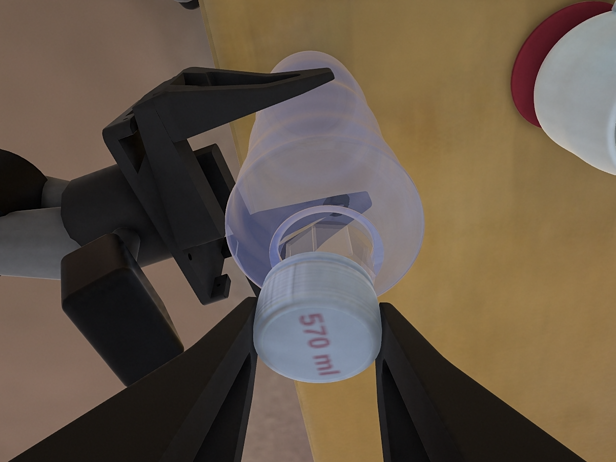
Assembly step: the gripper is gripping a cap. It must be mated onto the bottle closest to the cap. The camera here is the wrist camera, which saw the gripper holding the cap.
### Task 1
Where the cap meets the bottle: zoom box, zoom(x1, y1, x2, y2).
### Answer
zoom(240, 190, 430, 380)
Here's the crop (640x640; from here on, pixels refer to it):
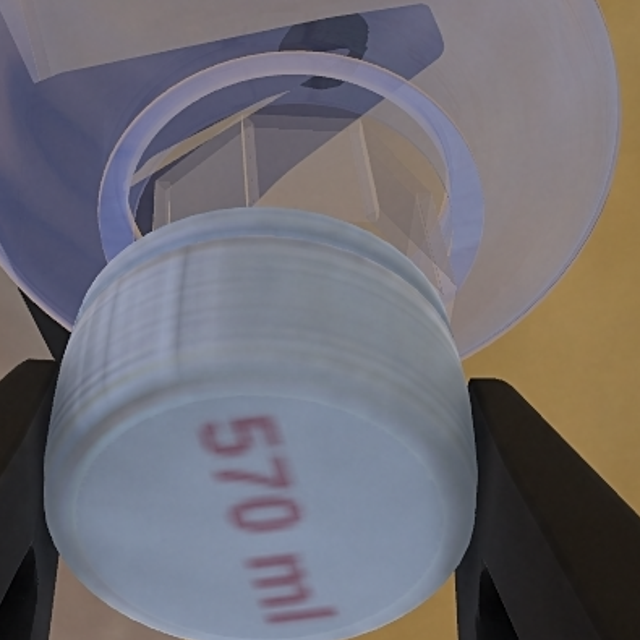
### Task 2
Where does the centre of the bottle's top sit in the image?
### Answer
(299, 331)
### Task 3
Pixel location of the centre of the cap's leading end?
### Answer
(262, 351)
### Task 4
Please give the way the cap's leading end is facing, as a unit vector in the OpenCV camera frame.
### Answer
[0.04, -0.58, 0.82]
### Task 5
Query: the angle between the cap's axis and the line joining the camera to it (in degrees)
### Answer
44
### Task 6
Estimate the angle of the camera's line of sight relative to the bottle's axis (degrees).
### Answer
38
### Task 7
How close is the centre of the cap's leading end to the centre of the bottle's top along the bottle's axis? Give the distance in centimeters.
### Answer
0.26 cm
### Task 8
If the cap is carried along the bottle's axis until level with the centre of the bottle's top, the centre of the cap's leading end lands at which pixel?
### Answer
(261, 332)
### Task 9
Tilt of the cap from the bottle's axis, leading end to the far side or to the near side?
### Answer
Near side
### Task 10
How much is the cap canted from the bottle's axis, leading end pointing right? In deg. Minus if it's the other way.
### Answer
4
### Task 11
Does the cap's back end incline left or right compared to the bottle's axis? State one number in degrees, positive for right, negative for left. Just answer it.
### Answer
-4
